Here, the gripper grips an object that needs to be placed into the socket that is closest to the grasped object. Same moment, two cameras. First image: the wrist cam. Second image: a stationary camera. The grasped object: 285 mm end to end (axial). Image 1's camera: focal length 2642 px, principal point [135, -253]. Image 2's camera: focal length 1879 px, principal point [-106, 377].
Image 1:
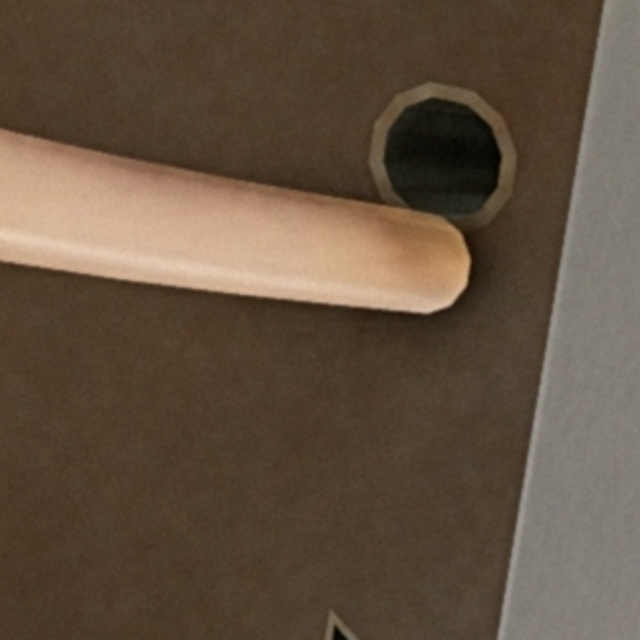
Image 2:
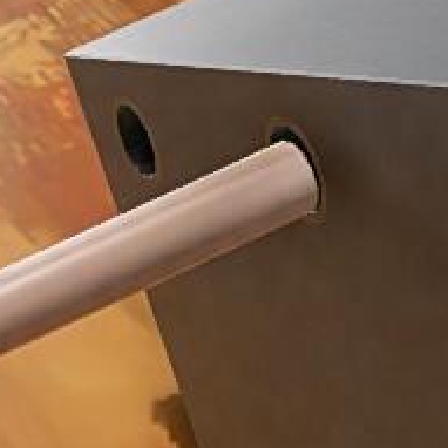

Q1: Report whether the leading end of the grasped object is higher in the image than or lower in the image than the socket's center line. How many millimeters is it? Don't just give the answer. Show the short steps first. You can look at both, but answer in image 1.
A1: Leading end at [424, 262], socket at [441, 158]
Gap along the axis ≈ 3.9 mm
Pushed straight in, it lands at [443, 262]
Its miss has a component of 103.4 px down in the image
Scale that way ≈ 11.28 px/mm
Offset = 103.4 / 11.28 = 9.2 mm
So: Lower, 9.2 mm
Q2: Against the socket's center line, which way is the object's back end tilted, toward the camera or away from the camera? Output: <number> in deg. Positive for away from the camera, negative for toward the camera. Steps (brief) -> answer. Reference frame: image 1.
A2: If it were straight, the object would be seen about 25° from end-on
It's seen about 24° from end-on
Its back end leans 25 - 24 = 1° toward the camera, so its leading end points away from the camera
So: -1
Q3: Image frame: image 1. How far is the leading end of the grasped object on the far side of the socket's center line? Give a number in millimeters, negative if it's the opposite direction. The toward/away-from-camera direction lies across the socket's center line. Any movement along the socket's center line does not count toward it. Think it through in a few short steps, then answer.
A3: Image 1: leading end at [424, 262], socket at [441, 158]
Image 2: leading end at [300, 175], socket at [295, 169]
Let g be the gap along the axis, d the offset away from image 1's camera, and s the offset downward in image 1
s ≈ 9.2 mm
In image 1 it looks 0.9 mm out along the axis: 0.42 g + 0.91 d - 0.04 s = 0.9
In image 2 it looks -0.3 mm out along the axis: 0.91 g + 0.05 d - 0.42 s = -0.3
Solving: g = 3.9 mm, d = -0.4 mm
So: -0.4
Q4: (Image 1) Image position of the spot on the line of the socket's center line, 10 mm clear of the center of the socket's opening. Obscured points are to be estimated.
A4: [393, 155]
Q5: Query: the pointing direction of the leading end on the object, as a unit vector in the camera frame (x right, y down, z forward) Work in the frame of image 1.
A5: [0.50, 0.22, 0.84]
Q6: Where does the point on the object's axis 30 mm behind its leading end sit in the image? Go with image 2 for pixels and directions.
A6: [74, 273]
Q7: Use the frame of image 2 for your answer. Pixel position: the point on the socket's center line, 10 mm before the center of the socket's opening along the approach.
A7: [226, 202]
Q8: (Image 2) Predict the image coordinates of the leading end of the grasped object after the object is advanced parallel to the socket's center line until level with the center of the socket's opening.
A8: [328, 162]
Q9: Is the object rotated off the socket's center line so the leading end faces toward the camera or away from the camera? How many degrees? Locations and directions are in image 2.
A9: Toward, 3 deg
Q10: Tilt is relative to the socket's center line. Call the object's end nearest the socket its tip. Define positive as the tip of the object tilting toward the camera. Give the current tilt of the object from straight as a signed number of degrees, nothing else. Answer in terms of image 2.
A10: 3
